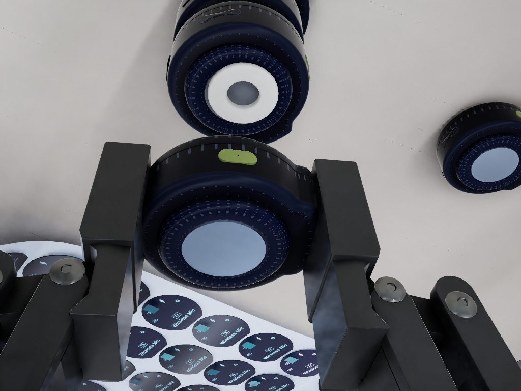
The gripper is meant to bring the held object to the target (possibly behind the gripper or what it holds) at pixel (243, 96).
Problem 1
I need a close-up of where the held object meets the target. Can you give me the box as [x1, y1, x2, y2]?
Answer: [90, 20, 380, 310]
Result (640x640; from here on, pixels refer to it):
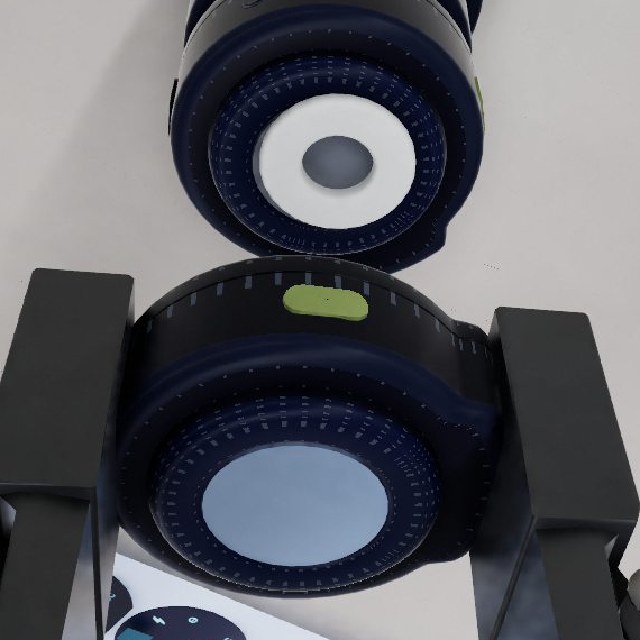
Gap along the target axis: 22.8 mm
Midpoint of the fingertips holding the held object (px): (308, 399)
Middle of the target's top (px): (337, 169)
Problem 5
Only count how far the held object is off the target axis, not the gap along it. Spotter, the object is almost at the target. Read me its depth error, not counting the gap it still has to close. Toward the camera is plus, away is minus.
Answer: -6.1 mm
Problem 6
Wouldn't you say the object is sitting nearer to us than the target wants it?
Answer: No
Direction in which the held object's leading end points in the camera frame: [-0.04, -0.70, 0.71]
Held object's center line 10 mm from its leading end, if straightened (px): (305, 488)
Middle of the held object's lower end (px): (308, 394)
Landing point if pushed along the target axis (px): (312, 222)
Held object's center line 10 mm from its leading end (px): (307, 487)
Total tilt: 1 degree
